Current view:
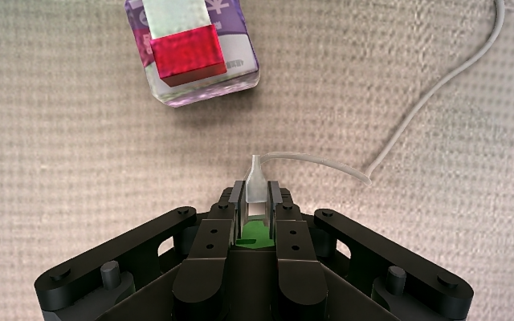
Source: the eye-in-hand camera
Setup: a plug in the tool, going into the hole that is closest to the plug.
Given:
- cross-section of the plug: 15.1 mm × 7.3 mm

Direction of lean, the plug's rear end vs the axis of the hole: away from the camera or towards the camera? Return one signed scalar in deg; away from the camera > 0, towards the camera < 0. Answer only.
-1
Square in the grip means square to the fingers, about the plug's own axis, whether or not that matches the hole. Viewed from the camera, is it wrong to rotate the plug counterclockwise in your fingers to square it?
Yes
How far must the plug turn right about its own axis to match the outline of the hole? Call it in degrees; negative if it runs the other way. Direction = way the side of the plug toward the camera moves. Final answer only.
-24
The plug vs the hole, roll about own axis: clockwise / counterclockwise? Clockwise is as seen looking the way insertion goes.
counterclockwise
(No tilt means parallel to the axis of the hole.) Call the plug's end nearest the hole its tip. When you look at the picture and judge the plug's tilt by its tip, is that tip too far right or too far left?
The tip is too far left.
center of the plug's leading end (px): (256, 218)
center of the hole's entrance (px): (244, 241)
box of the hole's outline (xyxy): [233, 239, 256, 244]
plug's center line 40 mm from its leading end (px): (256, 160)
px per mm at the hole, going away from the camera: 0.6
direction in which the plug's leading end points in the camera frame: [0.00, 1.00, 0.08]
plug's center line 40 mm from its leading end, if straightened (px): (250, 161)
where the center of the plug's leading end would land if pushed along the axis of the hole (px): (258, 239)
